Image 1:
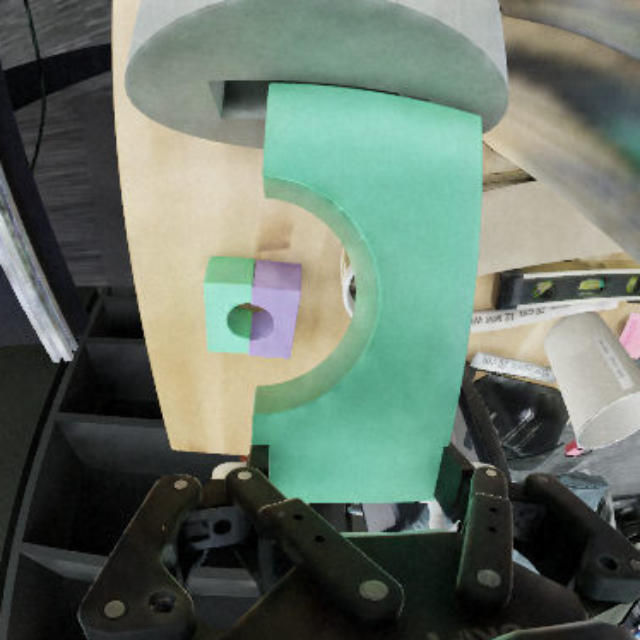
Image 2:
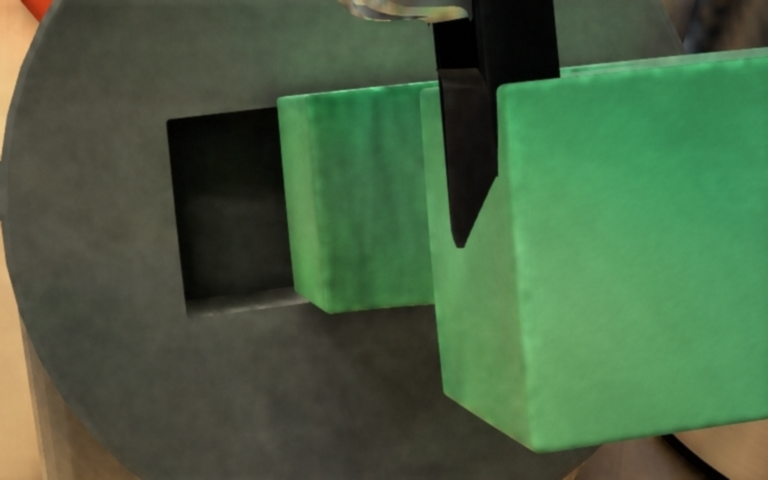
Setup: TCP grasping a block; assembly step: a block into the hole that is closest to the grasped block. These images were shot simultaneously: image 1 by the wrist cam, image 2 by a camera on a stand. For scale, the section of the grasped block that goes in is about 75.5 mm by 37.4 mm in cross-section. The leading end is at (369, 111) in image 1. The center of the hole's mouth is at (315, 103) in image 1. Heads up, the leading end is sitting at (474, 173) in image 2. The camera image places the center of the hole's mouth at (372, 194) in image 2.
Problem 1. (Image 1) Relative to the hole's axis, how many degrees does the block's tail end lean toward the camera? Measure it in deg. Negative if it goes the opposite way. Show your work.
If it were straight, the block would be seen about 66° from end-on
It's seen about 65° from end-on
Its tail end leans 66 - 65 = 1° toward the camera, so its leading end points away from the camera
So: +1
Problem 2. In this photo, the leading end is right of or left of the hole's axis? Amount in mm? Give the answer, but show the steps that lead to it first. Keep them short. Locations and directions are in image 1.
Leading end at (369, 111), hole at (315, 103)
Gap along the axis ≈ 1.5 mm
Pushed straight in, it lands at (369, 108)
Its miss has a component of 54.0 px right
Scale that way ≈ 2.67 px/mm
Offset = 54.0 / 2.67 = 20.2 mm
So: right, 20.2 mm
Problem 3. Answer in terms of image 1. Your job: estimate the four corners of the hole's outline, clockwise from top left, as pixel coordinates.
(206, 80), (430, 99), (399, 131), (221, 118)
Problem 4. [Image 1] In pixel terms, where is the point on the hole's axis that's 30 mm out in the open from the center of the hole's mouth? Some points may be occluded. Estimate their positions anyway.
(312, 174)
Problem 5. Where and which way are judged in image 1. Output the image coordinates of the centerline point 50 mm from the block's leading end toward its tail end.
(363, 233)
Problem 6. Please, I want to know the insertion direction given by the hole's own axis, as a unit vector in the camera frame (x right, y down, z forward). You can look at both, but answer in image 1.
[0.05, -0.94, -0.34]
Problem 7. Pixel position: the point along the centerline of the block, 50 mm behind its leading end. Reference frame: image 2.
(556, 184)
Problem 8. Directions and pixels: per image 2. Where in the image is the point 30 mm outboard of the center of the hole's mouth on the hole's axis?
(409, 204)
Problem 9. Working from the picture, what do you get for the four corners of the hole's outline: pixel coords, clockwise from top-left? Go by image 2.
(163, 117), (551, 75), (569, 267), (187, 319)
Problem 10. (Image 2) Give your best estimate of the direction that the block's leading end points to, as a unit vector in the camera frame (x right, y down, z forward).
[-0.21, -0.08, 0.97]
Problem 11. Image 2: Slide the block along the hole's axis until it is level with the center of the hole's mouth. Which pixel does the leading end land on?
(472, 173)
